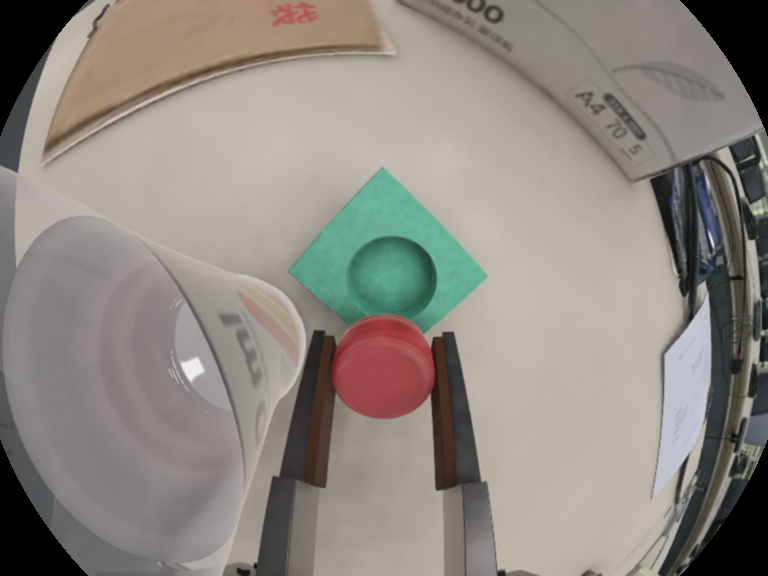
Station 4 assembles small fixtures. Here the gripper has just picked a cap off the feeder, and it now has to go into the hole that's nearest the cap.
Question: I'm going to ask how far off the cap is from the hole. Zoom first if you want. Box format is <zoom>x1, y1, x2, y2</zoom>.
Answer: <zoom>250, 150, 530, 430</zoom>
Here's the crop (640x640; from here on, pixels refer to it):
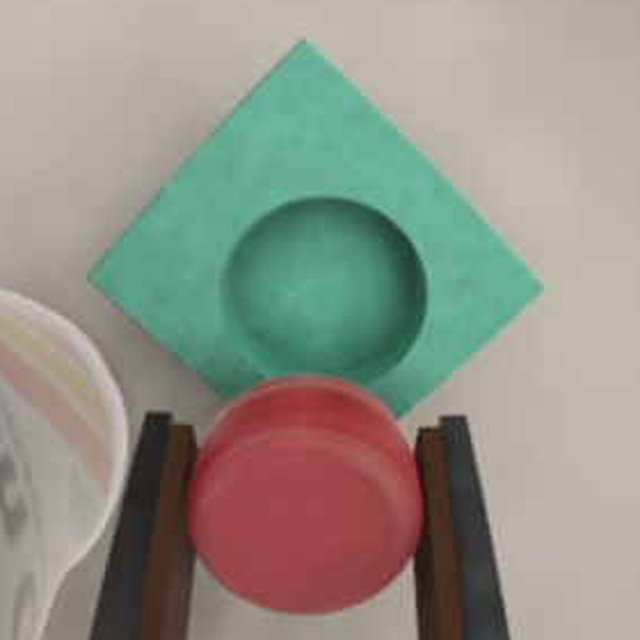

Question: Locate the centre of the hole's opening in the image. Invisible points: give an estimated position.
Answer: [323, 300]

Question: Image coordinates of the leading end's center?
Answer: [305, 469]

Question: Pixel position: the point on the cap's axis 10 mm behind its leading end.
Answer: [304, 503]

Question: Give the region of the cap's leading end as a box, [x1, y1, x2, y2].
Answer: [203, 372, 409, 552]

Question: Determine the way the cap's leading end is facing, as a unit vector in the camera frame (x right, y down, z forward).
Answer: [0.02, -0.26, 0.97]

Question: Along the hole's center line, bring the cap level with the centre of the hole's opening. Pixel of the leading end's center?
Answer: [307, 424]

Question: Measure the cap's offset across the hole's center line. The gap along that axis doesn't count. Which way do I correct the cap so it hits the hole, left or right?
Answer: right

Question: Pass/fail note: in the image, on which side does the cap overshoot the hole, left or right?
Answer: Left

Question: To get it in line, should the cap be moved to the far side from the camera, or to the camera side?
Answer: To the camera side, 22.5 mm.

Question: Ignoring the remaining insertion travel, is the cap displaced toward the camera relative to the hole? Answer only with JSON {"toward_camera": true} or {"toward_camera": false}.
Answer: {"toward_camera": false}

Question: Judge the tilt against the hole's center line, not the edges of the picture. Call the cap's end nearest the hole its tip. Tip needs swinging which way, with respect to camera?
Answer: Toward the camera.
